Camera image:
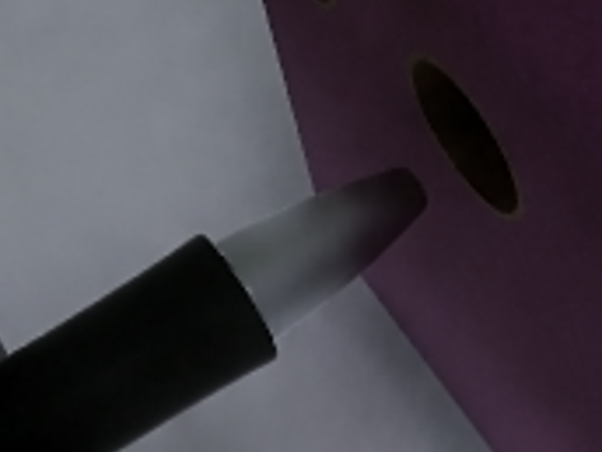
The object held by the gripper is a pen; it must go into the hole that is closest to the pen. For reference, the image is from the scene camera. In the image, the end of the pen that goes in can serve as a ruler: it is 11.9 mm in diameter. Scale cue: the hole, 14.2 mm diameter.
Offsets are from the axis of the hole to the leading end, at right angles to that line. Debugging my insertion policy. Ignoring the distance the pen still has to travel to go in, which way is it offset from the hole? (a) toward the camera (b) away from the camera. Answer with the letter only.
b

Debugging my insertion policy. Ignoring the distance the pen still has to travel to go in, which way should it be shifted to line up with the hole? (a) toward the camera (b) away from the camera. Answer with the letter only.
a
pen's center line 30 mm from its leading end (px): (102, 379)
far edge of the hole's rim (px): (443, 150)
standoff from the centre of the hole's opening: 4.3 mm
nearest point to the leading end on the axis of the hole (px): (417, 165)
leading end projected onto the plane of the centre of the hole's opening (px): (461, 157)
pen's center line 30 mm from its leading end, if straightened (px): (102, 380)
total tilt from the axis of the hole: 0°
